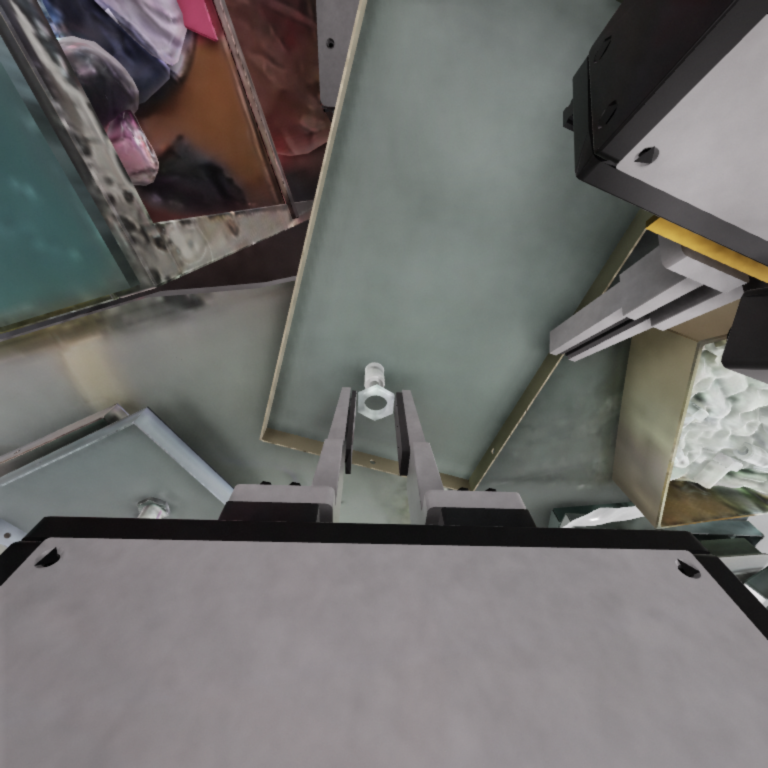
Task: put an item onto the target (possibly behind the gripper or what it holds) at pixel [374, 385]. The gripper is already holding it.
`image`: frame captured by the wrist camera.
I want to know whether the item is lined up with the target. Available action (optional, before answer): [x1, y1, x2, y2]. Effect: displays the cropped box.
[320, 350, 420, 450]
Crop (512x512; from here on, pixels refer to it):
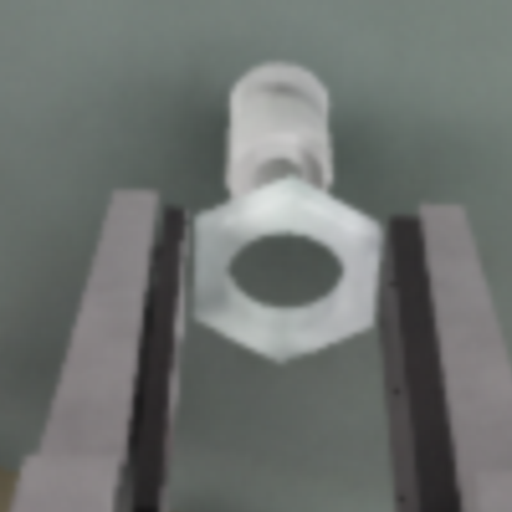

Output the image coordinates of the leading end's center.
[286, 260]

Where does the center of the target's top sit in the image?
[279, 181]

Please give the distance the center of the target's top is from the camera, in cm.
19.2 cm

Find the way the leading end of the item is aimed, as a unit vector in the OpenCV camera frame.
[-0.01, -0.53, 0.85]

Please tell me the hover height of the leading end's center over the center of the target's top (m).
0.0205 m

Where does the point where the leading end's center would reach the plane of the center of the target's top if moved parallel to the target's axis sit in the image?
[284, 158]

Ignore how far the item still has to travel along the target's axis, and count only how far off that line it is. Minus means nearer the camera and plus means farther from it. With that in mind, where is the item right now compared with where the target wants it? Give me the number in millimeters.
-2.8 mm

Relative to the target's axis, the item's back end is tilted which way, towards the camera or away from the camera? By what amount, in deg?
away, 3.3°
